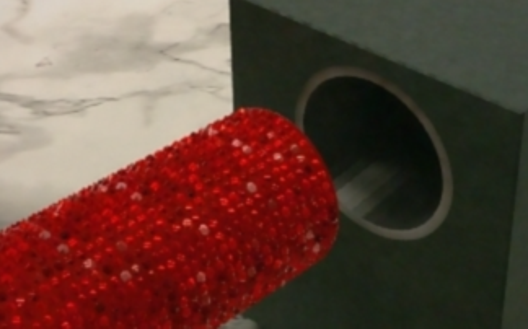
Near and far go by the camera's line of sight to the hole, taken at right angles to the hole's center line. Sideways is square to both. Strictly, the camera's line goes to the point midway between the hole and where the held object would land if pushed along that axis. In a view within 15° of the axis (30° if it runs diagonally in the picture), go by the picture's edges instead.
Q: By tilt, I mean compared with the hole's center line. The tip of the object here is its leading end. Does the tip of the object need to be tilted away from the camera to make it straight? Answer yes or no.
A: yes
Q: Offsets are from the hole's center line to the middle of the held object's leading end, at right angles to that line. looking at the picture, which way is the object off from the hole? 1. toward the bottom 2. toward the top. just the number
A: 2
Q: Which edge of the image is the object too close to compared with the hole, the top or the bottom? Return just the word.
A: top
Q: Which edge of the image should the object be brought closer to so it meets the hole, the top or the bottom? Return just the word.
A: bottom
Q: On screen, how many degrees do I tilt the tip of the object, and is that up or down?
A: 6°, up
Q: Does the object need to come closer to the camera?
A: Yes.
